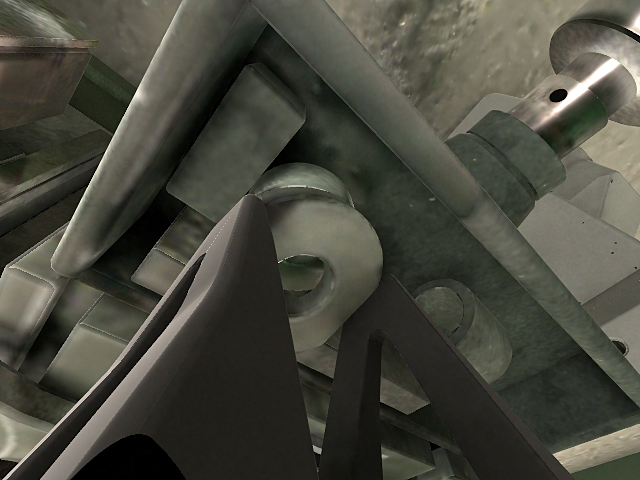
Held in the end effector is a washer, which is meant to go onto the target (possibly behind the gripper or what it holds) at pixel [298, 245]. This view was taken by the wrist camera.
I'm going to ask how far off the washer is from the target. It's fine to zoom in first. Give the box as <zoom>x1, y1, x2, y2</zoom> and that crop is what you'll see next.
<zoom>180, 90, 450, 360</zoom>
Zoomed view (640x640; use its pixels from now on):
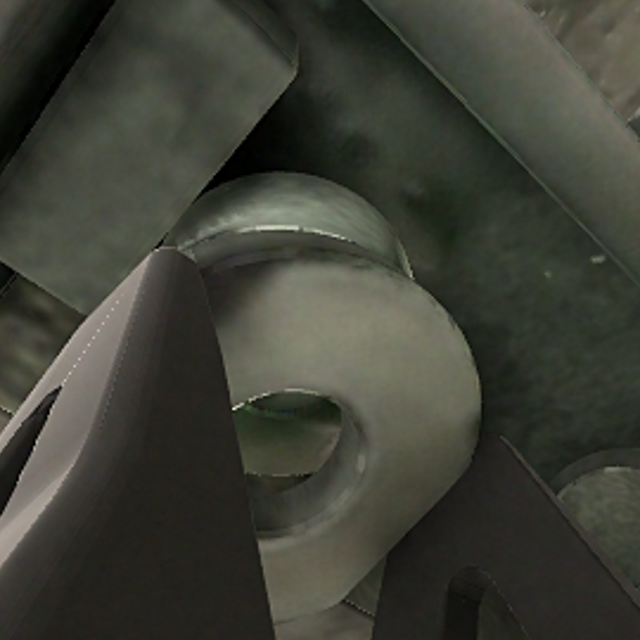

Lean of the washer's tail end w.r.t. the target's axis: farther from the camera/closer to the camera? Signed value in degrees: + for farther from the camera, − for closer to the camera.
-7

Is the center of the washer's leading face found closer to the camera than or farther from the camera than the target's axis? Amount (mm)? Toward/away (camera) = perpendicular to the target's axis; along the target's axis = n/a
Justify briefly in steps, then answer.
Leading end at (265, 430), target at (280, 368)
Gap along the axis ≈ 16.4 mm
Pushed straight on, it lands at (271, 350)
Its miss has a component of 17.5 px closer to the camera
Scale that way ≈ 6.28 px/mm
Offset = 17.5 / 6.28 = 2.8 mm
=> 2.8 mm closer

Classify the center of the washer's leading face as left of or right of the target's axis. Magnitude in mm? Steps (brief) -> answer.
Leading end at (265, 430), target at (280, 368)
Gap along the axis ≈ 16.4 mm
Pushed straight on, it lands at (271, 350)
Its miss has a component of 10.7 px left
Scale that way ≈ 7.57 px/mm
Offset = 10.7 / 7.57 = 1.4 mm
=> 1.4 mm left

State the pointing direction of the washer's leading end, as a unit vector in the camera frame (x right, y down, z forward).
[-0.30, -0.45, 0.84]
